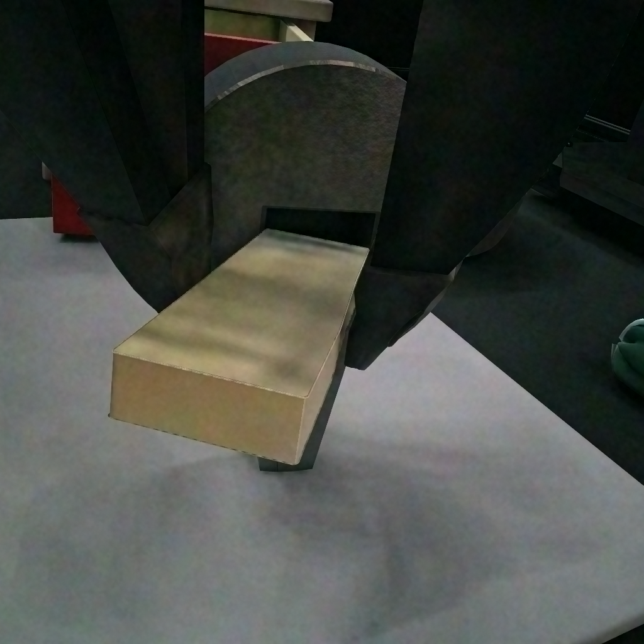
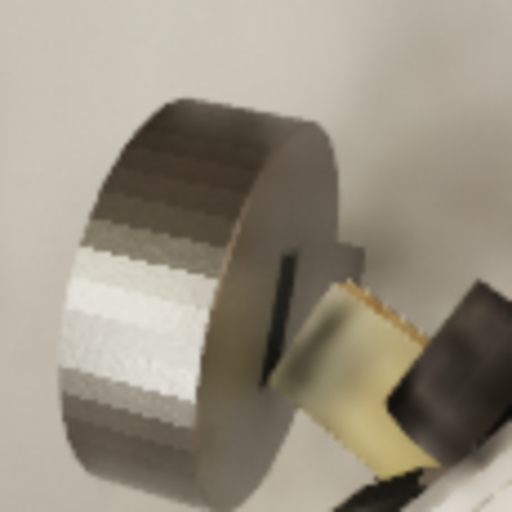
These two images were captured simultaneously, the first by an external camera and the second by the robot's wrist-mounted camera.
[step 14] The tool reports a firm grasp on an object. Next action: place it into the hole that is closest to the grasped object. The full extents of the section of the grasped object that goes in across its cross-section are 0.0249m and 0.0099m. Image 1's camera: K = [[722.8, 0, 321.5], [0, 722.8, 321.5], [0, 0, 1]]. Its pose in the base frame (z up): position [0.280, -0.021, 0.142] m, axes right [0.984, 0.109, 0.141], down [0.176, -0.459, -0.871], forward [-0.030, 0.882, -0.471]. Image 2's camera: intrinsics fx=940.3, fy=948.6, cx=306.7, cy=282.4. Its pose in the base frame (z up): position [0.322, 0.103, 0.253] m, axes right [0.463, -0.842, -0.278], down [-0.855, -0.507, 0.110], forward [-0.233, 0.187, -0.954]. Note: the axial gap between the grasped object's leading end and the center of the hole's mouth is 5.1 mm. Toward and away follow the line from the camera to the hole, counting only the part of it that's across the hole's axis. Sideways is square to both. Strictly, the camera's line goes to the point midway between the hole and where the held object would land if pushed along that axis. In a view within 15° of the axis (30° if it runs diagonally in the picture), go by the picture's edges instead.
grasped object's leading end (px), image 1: x=314, y=258
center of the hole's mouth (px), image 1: x=319, y=232
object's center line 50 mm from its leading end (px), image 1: x=257, y=332
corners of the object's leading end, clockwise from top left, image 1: x=266, y=227, x=370, y=248, x=362, y=289, x=260, y=268
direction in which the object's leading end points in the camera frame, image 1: [0.18, -0.33, 0.93]
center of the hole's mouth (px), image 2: x=279, y=319
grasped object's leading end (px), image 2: x=308, y=329
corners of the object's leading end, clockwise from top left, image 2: x=333, y=280, x=350, y=278, x=286, y=374, x=266, y=381
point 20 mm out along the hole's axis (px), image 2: x=378, y=343
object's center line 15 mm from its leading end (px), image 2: x=367, y=376
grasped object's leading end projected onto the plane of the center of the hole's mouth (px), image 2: x=284, y=323
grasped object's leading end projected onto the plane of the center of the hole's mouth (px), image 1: x=310, y=249
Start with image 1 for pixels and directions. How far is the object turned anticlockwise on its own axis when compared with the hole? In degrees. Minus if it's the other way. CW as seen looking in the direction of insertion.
-2
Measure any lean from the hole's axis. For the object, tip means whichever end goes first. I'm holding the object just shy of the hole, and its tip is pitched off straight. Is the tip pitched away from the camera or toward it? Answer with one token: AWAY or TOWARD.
AWAY
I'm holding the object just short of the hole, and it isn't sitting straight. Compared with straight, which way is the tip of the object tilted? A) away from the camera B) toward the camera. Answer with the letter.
A
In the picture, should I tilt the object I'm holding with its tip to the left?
Yes
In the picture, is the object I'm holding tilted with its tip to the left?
No
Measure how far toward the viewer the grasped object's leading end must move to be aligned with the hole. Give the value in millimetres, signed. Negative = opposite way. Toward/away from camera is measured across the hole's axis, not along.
2.9
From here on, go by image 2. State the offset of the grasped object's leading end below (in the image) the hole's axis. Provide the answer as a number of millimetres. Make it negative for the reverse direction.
0.6
